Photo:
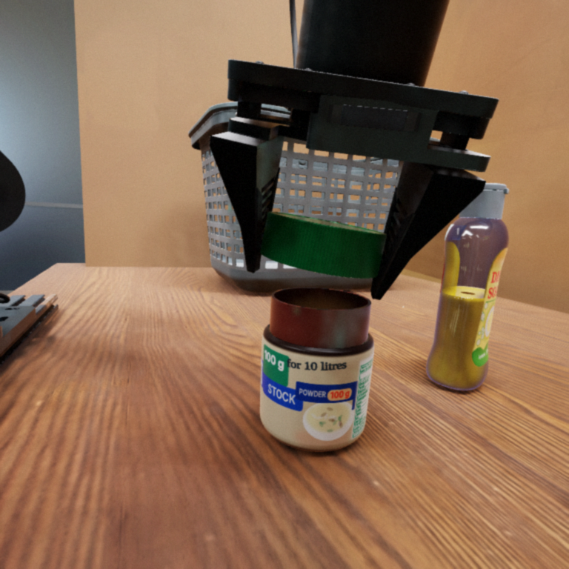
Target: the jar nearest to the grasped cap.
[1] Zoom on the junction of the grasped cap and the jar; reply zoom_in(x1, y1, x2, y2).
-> zoom_in(240, 160, 420, 340)
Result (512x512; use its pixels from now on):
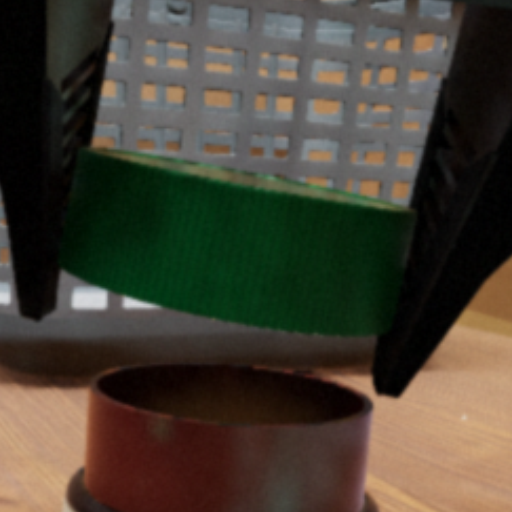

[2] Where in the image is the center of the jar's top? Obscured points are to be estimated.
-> [229, 390]

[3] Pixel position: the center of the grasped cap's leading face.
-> [223, 290]

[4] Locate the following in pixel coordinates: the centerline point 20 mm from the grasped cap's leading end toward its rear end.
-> [243, 192]

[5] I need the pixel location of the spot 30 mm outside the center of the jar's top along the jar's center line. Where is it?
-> [239, 247]

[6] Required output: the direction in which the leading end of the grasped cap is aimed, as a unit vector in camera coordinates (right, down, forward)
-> [-0.18, 0.96, 0.23]

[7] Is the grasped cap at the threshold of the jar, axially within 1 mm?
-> No

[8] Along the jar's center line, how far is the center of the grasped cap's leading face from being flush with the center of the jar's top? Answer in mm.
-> 21.3 mm

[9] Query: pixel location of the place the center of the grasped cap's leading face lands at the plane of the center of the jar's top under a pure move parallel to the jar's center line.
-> [215, 393]

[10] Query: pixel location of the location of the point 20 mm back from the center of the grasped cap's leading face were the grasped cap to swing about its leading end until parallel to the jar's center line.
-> [230, 190]

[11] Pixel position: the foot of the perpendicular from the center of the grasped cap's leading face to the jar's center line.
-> [236, 289]

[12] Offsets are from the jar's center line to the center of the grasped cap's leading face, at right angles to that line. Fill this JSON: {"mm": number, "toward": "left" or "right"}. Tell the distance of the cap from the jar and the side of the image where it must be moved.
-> {"mm": 2.7, "toward": "right"}

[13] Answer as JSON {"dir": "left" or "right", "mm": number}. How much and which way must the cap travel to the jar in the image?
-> {"dir": "right", "mm": 2.7}

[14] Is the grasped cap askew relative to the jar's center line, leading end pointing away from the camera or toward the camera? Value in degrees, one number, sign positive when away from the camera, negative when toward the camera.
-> 2

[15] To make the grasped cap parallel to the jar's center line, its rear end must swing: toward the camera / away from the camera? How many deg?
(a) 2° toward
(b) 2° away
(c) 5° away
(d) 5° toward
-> b

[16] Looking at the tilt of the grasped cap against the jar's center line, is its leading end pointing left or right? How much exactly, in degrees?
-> Left, 8°

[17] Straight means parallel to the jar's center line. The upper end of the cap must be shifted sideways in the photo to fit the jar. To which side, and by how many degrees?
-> Left, 8°
